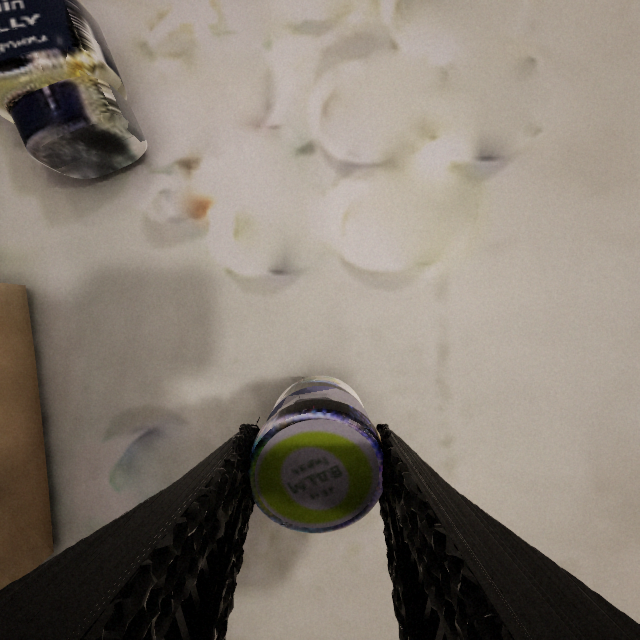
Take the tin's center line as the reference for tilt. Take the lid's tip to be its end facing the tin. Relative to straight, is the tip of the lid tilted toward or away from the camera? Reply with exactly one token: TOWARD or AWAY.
TOWARD
